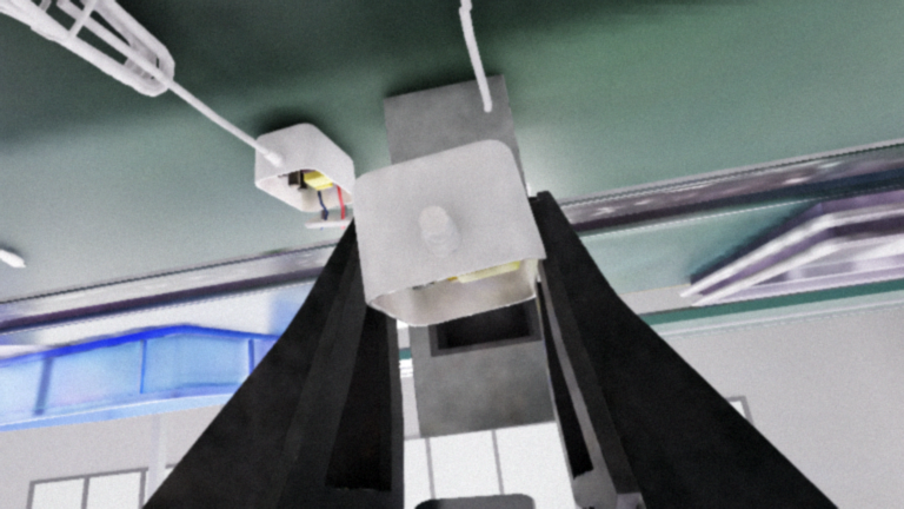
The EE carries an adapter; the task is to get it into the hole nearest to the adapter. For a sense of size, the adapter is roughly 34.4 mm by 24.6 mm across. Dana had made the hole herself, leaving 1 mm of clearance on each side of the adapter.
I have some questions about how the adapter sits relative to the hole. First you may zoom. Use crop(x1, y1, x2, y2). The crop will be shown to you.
crop(330, 120, 590, 380)
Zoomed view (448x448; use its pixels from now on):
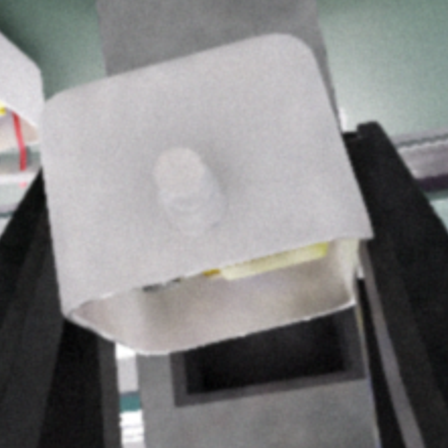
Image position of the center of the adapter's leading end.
(234, 262)
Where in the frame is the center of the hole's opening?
(259, 322)
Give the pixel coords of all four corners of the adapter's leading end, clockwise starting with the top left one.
(137, 215), (301, 172), (340, 311), (166, 354)
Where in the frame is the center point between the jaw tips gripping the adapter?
(211, 169)
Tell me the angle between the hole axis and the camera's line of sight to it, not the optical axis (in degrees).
10°
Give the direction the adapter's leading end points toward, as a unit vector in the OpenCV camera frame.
[0.14, 0.26, 0.96]
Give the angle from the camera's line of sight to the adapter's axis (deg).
14°
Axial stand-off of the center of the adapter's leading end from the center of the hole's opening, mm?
Hard to tell from nearly end-on: roughly 40 to 58 mm. A look from the side would settle it.
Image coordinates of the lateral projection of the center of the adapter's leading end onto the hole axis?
(240, 275)
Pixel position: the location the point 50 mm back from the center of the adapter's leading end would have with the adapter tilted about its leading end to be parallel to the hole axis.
(185, 144)
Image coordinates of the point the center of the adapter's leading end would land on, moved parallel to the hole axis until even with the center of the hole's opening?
(255, 312)
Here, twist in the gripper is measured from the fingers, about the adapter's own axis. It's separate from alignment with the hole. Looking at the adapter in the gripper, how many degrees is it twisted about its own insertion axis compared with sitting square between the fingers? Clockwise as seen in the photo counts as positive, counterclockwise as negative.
-8°
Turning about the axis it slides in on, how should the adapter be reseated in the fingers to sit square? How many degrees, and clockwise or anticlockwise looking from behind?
8 degrees clockwise
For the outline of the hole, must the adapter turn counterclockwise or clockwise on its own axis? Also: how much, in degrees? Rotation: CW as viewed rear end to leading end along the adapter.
clockwise, 5°
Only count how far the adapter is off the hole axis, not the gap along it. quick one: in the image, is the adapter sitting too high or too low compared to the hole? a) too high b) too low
a
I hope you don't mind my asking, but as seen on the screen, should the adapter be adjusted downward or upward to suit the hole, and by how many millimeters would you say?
Downward, 2.2 mm
